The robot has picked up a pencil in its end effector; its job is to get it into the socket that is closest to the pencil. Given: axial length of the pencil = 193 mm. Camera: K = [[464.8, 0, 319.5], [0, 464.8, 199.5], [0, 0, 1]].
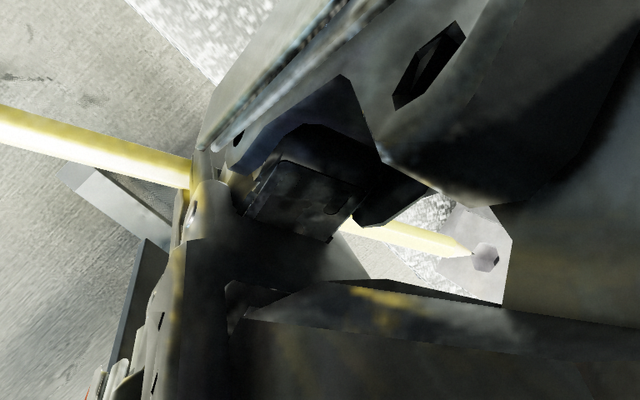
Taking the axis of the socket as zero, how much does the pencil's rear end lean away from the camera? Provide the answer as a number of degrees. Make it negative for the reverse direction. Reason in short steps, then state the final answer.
Leading end at (475, 254)
50 mm back along its center line: (372, 226)
If it were straight, that would be at (385, 226)
The difference has a component of 13.7 px further from the camera
At about 2.32 px/mm, that's 13.7 / 2.32 = 5.9 mm
Its rear end leans asin(5.9 / 50) = 7° that way, so its leading end points nearer to the camera
Answer: 7
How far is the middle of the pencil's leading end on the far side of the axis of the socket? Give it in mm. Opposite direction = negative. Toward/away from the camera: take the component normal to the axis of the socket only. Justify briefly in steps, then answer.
Leading end at (475, 254), socket at (484, 257)
Gap along the axis ≈ 1.6 mm
Pushed straight in, it lands at (477, 255)
Its miss has a component of 7.5 px further from the camera
Scale that way ≈ 2.43 px/mm
Offset = 7.5 / 2.43 = 3.1 mm
Answer: 3.1
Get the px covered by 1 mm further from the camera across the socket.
2.5
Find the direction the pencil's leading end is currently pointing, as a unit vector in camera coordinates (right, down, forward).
[0.82, 0.24, 0.52]
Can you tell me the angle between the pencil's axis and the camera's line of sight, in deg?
40
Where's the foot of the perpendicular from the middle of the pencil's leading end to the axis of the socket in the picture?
(482, 256)
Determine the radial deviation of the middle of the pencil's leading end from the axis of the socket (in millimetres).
3.1
